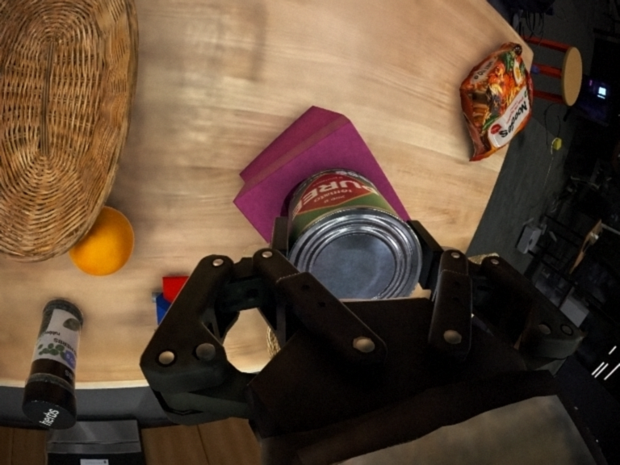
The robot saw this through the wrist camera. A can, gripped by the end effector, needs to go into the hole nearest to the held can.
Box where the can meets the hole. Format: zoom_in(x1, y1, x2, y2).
zoom_in(230, 120, 430, 320)
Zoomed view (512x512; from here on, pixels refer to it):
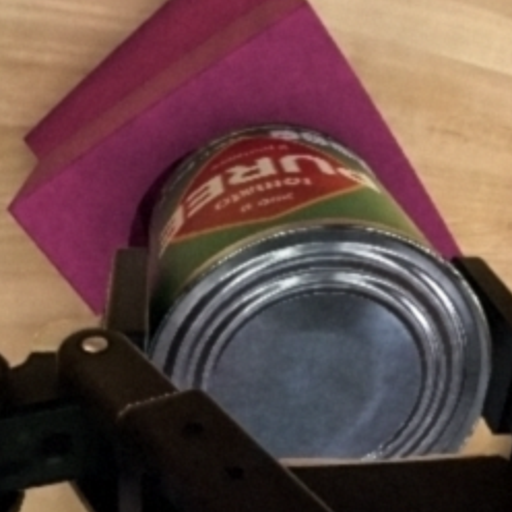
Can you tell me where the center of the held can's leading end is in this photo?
[271, 242]
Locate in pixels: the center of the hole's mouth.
[253, 257]
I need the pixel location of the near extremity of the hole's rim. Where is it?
[235, 136]
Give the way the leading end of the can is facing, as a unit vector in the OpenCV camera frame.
[-0.05, -0.42, 0.91]
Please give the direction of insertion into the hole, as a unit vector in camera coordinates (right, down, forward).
[0.01, -0.45, 0.89]
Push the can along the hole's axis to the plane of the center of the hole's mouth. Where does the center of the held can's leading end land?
[271, 238]
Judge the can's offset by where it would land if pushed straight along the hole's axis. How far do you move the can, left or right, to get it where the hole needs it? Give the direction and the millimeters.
5.4 mm left
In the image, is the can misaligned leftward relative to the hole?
No
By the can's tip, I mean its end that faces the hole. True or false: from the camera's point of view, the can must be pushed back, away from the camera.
True
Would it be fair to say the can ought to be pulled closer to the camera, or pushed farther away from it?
pushed
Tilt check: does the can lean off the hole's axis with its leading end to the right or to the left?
left
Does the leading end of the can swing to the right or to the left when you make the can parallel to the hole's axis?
right
